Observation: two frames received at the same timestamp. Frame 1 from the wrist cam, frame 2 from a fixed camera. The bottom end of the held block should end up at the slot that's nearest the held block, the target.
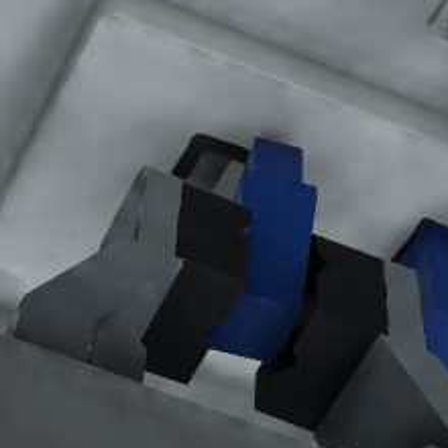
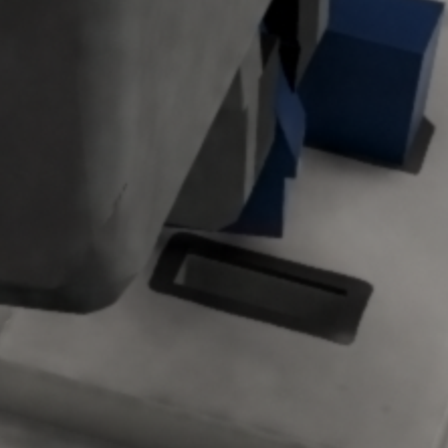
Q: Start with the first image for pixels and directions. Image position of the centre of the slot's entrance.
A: (200, 205)
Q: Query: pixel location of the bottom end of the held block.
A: (259, 196)
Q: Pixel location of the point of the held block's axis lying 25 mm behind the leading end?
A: (254, 319)
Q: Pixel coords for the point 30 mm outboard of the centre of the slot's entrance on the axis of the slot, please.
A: (182, 369)
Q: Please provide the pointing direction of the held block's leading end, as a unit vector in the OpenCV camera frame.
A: [-0.01, -0.48, 0.87]
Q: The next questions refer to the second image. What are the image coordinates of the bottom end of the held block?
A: (205, 213)
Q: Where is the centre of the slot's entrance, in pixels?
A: (260, 286)
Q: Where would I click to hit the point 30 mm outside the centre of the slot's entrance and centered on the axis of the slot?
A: (296, 74)
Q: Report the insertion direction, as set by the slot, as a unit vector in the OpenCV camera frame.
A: [-0.12, 0.78, 0.61]
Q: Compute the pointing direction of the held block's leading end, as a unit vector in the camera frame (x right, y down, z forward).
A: [-0.03, 0.79, 0.61]
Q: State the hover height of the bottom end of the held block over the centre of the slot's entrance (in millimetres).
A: 4 mm
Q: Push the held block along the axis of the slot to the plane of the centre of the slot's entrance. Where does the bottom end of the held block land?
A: (200, 241)
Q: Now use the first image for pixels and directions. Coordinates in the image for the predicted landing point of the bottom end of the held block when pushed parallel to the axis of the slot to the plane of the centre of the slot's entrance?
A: (260, 176)
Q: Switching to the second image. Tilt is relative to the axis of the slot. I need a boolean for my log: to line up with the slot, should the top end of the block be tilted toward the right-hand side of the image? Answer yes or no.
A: yes
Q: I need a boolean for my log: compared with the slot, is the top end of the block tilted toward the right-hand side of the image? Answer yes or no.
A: no
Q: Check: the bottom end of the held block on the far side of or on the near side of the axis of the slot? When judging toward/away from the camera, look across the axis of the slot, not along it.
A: Far side
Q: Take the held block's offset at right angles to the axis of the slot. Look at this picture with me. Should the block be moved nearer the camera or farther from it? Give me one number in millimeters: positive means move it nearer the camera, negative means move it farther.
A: +7 mm
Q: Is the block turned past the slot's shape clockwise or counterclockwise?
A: counterclockwise
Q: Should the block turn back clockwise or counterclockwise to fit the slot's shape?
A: clockwise
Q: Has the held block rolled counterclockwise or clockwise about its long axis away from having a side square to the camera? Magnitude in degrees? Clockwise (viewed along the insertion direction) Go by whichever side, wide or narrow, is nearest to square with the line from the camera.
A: Clockwise, 6.0°
